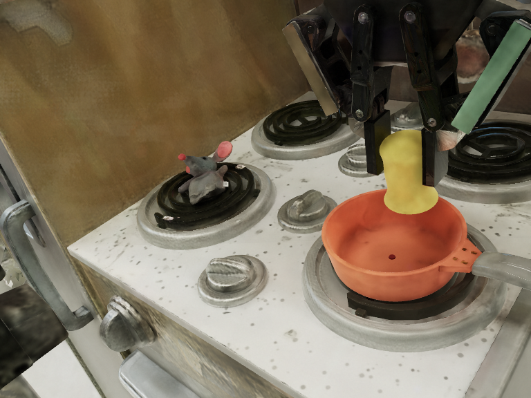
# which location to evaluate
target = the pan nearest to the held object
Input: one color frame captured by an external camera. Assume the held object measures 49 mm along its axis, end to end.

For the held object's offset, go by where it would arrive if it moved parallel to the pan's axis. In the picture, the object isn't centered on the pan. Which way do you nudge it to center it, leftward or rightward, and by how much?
Leftward, 13.2 mm
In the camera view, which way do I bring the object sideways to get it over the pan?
To the left
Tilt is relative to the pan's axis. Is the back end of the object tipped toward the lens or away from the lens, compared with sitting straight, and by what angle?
Toward the lens, 5°
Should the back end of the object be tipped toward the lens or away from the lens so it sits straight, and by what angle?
Away from the lens, 5°
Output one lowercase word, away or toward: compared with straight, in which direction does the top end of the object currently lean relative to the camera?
toward
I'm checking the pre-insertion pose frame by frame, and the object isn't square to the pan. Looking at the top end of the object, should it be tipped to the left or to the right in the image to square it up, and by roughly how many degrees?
To the right, about 2°
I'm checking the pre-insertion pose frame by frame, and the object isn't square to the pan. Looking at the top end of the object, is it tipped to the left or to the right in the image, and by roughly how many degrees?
To the left, about 2°
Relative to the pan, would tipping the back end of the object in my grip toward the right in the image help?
Yes
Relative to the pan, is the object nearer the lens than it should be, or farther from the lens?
Farther
